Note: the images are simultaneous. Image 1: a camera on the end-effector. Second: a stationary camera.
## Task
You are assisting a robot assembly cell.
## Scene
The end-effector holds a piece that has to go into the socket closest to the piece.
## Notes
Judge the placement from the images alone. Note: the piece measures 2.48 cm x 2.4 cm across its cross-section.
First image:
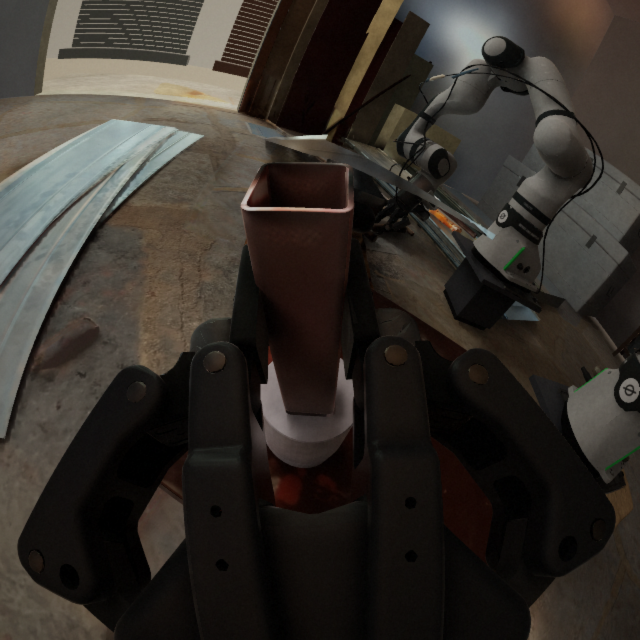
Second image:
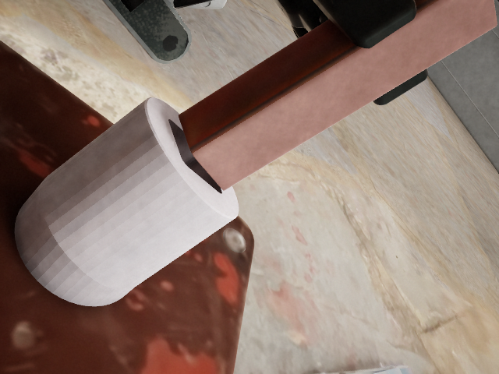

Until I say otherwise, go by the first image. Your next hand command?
Tilt the piece's back end 6° right, pivoting on its leading end. Twist it 3° counterclockwise, as seen from its back end. Then guide it straight in.

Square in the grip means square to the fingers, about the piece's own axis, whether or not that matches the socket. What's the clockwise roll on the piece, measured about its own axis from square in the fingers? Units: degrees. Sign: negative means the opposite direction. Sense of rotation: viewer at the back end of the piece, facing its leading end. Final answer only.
8
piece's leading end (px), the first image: (310, 389)
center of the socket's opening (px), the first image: (310, 392)
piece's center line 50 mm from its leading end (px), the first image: (307, 330)
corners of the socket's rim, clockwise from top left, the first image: (287, 368), (335, 371), (335, 417), (284, 414)
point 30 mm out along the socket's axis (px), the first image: (316, 362)
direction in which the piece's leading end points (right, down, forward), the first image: [0.00, 0.61, 0.79]
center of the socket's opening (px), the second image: (195, 156)
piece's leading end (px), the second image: (201, 152)
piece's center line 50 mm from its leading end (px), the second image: (321, 78)
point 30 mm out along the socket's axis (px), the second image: (262, 107)
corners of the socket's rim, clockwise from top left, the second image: (166, 116), (206, 151), (224, 196), (182, 162)
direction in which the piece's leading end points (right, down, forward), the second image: [-0.85, 0.51, 0.13]
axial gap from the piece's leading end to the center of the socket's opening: 2.4 mm
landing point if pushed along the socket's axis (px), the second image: (195, 156)
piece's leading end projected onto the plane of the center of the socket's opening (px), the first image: (310, 391)

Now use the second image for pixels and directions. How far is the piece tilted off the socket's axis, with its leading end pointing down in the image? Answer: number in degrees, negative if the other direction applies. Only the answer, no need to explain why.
-4
